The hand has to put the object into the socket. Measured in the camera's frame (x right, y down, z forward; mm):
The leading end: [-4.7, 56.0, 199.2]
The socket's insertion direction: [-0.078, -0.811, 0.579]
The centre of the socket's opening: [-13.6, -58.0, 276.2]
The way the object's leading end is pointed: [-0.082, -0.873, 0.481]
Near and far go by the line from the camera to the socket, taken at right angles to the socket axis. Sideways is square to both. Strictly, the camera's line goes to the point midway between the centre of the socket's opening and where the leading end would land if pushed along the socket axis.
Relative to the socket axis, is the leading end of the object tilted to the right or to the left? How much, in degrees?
0 deg

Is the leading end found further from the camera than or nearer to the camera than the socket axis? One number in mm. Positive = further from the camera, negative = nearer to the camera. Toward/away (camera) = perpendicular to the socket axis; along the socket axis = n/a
3.6

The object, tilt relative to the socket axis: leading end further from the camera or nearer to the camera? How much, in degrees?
7 deg nearer

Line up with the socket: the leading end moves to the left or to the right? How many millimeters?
1.9 mm right
